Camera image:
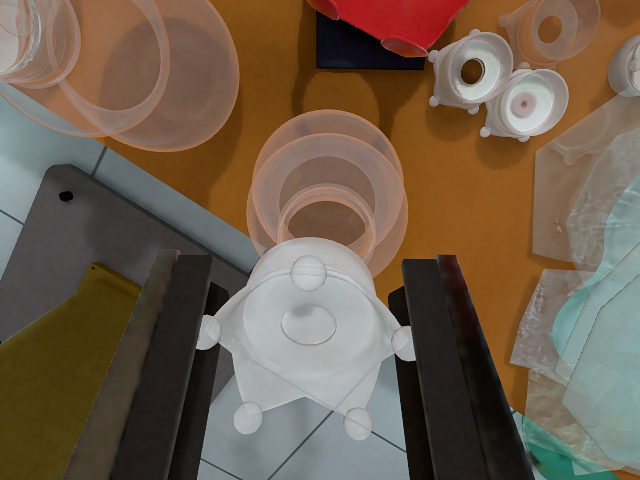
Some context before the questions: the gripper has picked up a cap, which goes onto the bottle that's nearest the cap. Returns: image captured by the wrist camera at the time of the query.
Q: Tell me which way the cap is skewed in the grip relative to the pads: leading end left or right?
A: Right
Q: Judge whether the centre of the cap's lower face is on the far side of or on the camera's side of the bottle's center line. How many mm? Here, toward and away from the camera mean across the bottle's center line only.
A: 7.6 mm to the far side
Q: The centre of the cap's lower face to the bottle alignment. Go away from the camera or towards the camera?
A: Towards
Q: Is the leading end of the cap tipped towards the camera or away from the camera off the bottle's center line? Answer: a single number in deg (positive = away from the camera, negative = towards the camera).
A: -5.1
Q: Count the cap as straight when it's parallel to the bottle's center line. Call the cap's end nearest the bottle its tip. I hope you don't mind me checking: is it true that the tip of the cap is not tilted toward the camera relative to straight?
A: No
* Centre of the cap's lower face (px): (311,294)
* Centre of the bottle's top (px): (325,242)
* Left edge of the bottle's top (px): (276,239)
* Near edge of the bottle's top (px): (329,194)
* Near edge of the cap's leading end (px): (314,236)
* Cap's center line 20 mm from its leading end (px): (307,338)
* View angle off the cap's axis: 33.5°
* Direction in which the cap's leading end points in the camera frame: [0.03, -0.41, 0.91]
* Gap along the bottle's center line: 26.4 mm
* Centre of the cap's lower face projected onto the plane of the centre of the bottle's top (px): (314,260)
